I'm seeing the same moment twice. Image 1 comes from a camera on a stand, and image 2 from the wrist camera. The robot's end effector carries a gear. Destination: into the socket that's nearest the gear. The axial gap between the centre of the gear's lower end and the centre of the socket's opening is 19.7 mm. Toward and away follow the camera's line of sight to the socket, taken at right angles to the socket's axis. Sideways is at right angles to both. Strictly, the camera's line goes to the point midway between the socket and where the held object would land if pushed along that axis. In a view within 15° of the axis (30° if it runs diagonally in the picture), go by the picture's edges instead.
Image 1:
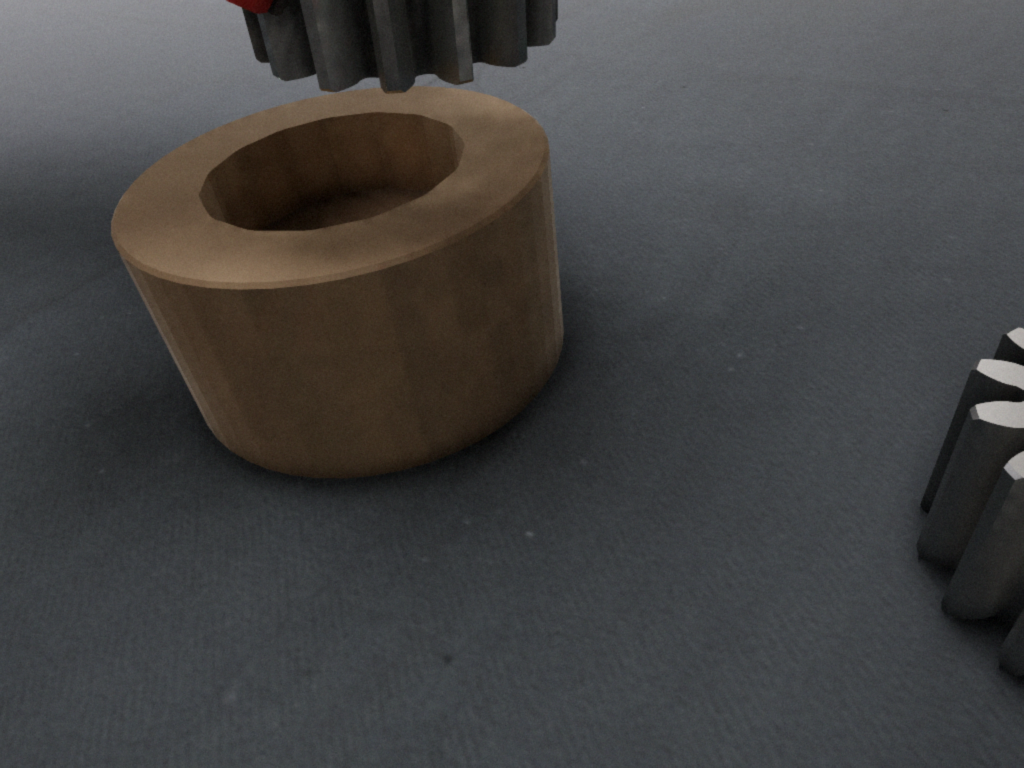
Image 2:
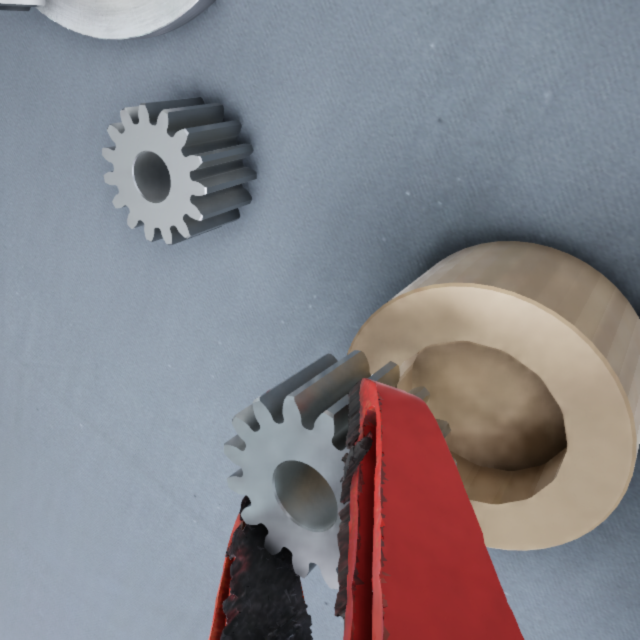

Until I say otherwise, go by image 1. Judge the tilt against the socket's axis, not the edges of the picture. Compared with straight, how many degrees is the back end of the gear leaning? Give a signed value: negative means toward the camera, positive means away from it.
-3°

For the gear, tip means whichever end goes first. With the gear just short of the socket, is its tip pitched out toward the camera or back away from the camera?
Back away from the camera

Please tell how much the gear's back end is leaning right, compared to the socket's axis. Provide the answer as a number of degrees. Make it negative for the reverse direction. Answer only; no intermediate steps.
3

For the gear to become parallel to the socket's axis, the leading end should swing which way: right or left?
right

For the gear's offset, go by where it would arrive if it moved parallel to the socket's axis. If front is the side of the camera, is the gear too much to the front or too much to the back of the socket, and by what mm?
Too much to the front, 8.3 mm.

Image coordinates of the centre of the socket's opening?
(333, 164)

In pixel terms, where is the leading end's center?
(408, 35)

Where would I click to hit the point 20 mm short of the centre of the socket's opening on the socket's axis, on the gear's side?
(297, 36)

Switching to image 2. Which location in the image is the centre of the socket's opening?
(471, 425)

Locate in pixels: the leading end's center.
(368, 437)

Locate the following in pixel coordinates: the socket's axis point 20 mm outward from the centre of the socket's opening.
(441, 470)

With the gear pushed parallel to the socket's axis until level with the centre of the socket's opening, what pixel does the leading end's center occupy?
(403, 398)

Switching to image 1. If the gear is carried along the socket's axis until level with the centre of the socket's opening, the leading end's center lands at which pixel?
(433, 166)

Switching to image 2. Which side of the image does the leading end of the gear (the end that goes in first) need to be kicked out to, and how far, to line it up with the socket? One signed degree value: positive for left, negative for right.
4°

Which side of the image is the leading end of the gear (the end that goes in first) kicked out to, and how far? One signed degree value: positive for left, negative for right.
-4°

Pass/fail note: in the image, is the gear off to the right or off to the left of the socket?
Off to the left
